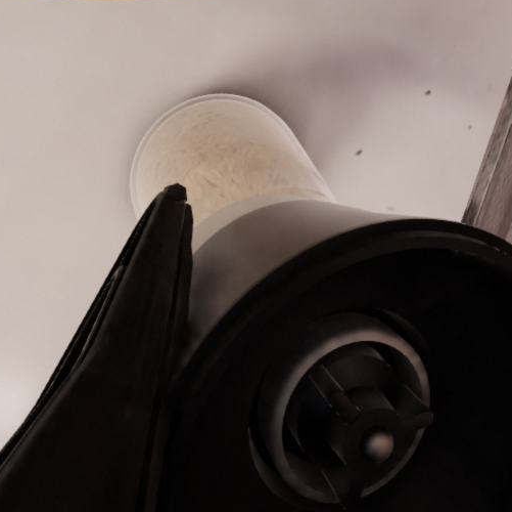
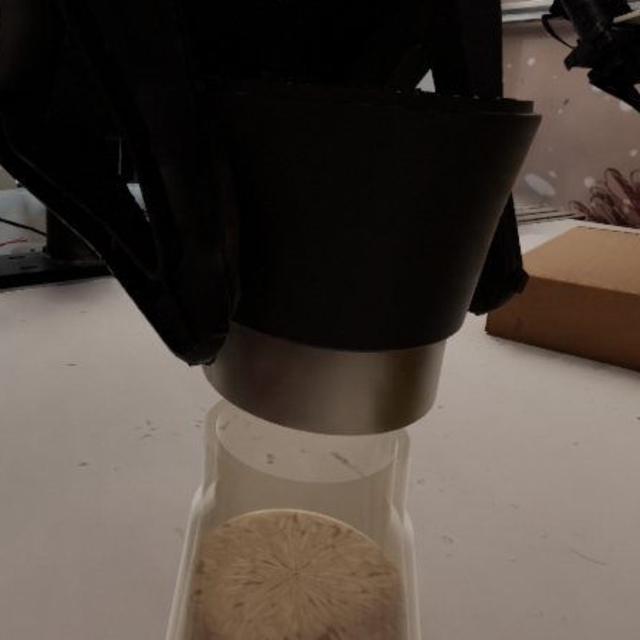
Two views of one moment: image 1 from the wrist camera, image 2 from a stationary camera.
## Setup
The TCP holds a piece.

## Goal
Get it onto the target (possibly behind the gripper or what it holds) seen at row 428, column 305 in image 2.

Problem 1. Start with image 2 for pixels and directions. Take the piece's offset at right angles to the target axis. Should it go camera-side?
Yes.

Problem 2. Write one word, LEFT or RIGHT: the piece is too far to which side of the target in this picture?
RIGHT

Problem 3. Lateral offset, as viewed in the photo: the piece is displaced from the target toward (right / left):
Right

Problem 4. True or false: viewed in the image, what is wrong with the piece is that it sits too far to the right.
True

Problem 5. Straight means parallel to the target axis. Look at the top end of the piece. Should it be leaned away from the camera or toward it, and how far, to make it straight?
Away from the camera, 4 degrees

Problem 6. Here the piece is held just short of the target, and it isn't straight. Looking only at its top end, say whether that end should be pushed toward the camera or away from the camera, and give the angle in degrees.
Away from the camera, 4°

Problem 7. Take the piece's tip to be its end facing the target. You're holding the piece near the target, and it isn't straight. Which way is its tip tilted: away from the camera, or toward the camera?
away

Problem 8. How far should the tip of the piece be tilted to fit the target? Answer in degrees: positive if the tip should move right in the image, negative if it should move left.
+3°

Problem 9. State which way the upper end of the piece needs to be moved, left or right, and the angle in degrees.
Left, 3 degrees

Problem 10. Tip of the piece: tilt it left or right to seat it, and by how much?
Right by 3°
